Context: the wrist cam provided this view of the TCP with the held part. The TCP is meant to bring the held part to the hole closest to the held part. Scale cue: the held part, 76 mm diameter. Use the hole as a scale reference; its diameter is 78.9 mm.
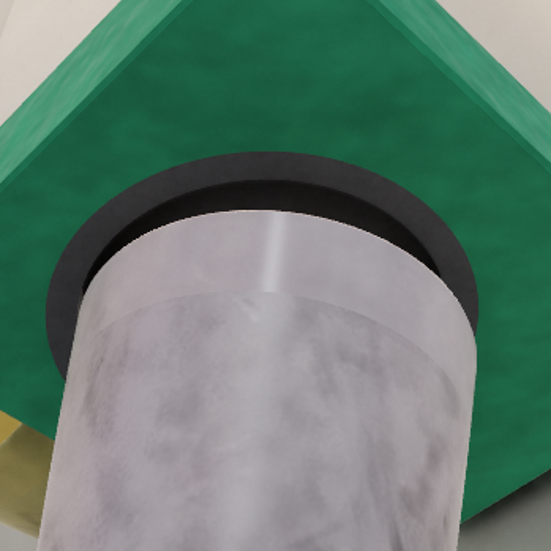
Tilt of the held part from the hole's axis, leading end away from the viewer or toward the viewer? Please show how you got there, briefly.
If it were straight, the held part would be seen about 44° from end-on
It's seen about 50° from end-on
Its tail end leans 50 - 44 = 6° away from the viewer, so its leading end points toward the viewer
Answer: Toward
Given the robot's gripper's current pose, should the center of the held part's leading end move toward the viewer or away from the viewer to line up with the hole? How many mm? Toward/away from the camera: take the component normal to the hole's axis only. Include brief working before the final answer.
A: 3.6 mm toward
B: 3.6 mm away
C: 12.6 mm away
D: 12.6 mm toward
Leading end at [275, 356], hole at [263, 331]
Gap along the axis ≈ 20.9 mm
Pushed straight in, it lands at [273, 285]
Its miss has a component of 45.1 px toward the viewer
Scale that way ≈ 3.58 px/mm
Offset = 45.1 / 3.58 = 12.6 mm
Answer: C
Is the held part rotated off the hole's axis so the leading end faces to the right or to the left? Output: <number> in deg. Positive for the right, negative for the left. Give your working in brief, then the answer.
Leading end at [275, 356]
30 mm back along its center line: [256, 490]
If it were straight, that would be at [279, 481]
The difference has a component of 23.4 px to the left
At about 5.9 px/mm, that's 23.4 / 5.9 = 4.0 mm
Its tail end leans asin(4.0 / 30) = 8° that way, so its leading end points to the right
Answer: +8
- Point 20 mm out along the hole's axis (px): [265, 400]
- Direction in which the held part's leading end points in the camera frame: [0.09, -0.68, 0.73]
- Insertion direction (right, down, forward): [-0.04, -0.61, 0.79]
